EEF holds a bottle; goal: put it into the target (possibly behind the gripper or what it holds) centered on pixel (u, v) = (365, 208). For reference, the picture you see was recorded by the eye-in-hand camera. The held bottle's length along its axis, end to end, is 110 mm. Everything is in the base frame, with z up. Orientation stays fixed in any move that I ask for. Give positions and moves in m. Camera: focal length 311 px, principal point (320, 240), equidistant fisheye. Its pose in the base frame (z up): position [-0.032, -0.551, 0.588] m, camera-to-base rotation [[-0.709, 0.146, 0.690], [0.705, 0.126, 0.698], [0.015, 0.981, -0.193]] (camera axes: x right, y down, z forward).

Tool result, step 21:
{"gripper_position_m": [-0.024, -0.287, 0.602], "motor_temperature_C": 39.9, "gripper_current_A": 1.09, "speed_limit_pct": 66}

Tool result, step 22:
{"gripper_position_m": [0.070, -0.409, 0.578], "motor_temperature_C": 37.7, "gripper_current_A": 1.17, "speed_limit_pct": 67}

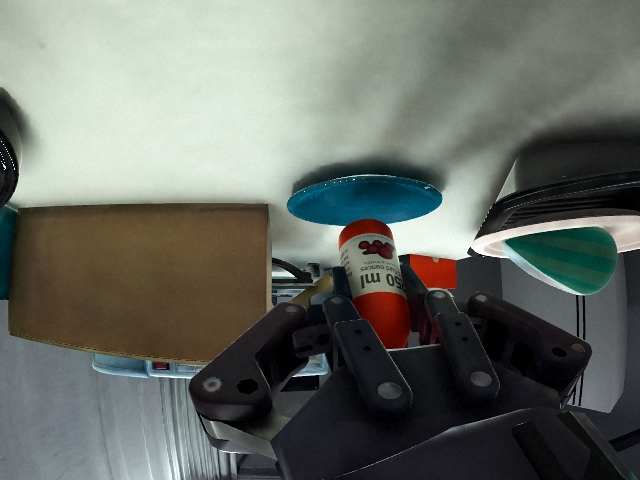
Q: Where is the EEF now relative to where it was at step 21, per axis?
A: [0.094, -0.122, -0.024]

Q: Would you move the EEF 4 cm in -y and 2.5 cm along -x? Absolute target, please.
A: [0.045, -0.449, 0.578]

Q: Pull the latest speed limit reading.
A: 67%
